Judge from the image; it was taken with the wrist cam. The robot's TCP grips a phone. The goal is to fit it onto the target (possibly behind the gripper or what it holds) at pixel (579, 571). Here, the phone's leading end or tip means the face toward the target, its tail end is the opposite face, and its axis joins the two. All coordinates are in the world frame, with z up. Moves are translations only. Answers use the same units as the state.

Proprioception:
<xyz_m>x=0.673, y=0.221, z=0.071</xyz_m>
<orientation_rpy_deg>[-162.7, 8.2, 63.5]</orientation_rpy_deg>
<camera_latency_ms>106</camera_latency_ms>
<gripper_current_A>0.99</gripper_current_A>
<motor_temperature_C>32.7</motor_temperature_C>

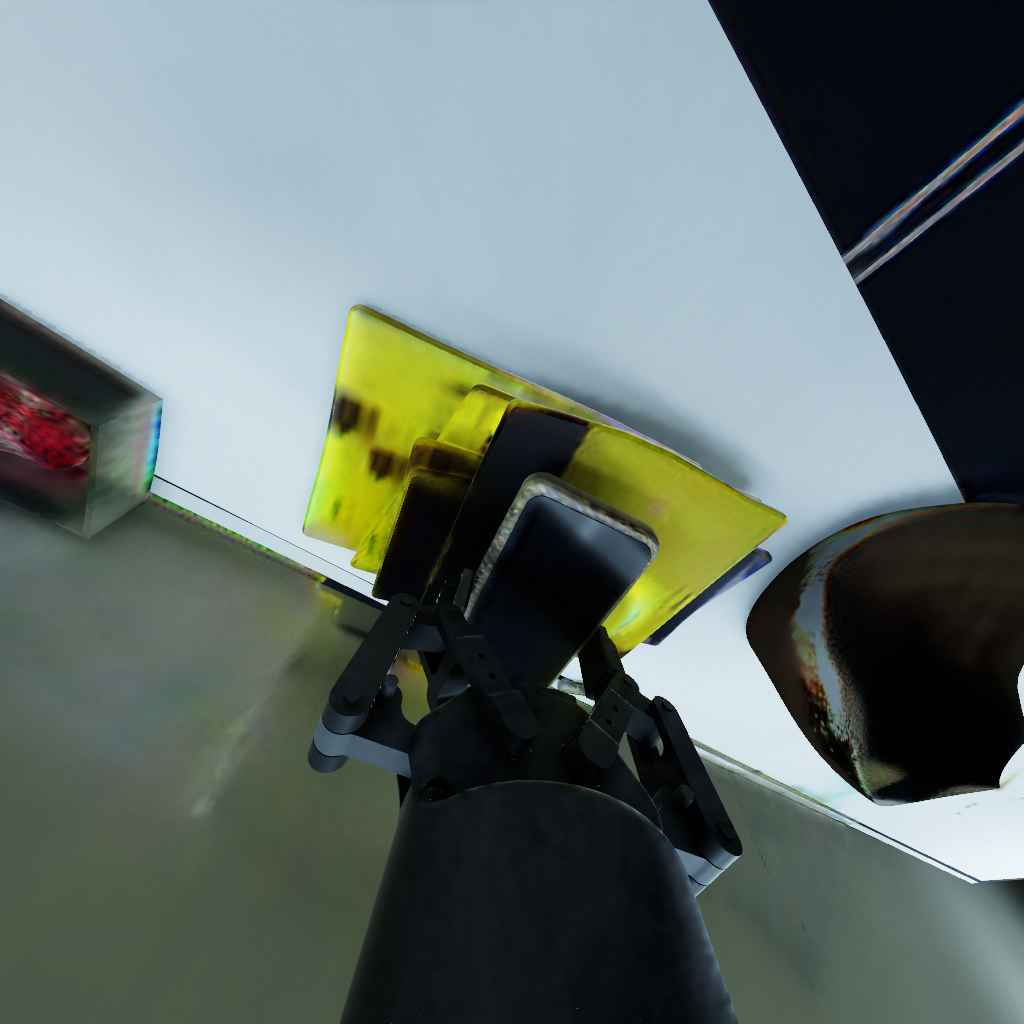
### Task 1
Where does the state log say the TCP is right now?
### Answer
x=0.673, y=0.221, z=0.071
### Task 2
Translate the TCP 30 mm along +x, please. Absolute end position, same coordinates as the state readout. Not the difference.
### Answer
x=0.703, y=0.221, z=0.071
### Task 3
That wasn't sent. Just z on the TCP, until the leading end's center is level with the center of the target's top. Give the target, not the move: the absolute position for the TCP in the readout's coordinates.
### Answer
x=0.673, y=0.221, z=0.040
